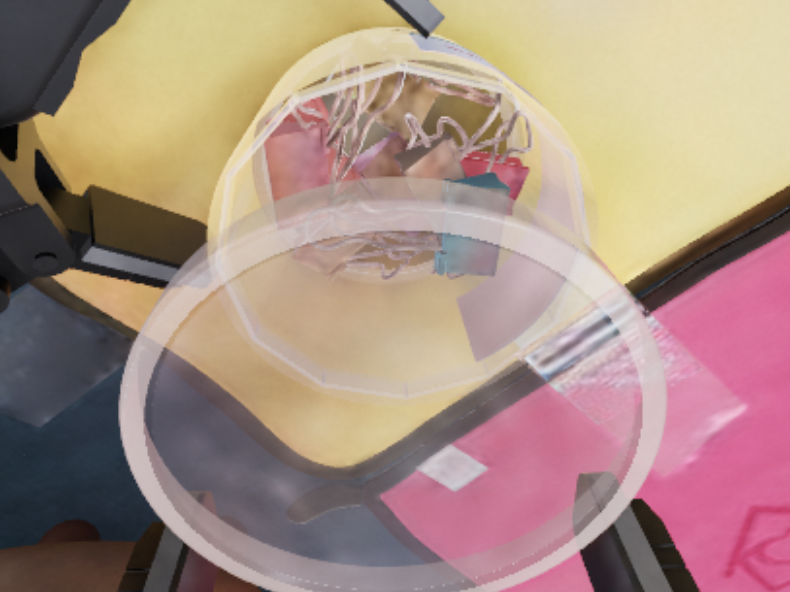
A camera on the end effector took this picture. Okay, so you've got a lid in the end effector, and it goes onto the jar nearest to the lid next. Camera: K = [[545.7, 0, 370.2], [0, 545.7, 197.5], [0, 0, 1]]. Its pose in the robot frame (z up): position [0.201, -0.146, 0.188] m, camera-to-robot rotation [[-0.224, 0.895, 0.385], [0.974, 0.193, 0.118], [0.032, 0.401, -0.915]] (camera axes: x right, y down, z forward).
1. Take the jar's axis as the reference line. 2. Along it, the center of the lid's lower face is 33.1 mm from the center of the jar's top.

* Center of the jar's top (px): (403, 255)
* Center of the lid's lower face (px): (391, 408)
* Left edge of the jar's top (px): (220, 277)
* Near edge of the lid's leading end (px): (358, 179)
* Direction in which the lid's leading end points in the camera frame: [-0.01, -0.41, 0.91]
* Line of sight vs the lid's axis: 45.2°
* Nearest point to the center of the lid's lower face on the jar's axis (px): (419, 342)
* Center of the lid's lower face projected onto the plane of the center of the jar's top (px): (382, 310)
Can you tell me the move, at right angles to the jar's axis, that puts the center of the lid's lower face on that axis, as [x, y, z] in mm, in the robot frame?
[-16.8, 1.3, 0.0]
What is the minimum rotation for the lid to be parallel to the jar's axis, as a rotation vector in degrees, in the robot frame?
[-1, -1, 0]
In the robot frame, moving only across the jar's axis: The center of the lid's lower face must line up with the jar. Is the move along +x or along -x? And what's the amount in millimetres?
-x, 17 mm
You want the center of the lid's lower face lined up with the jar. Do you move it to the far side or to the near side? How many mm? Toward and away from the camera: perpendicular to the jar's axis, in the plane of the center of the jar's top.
Near side, 15 mm
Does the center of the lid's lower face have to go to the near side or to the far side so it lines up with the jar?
Near side
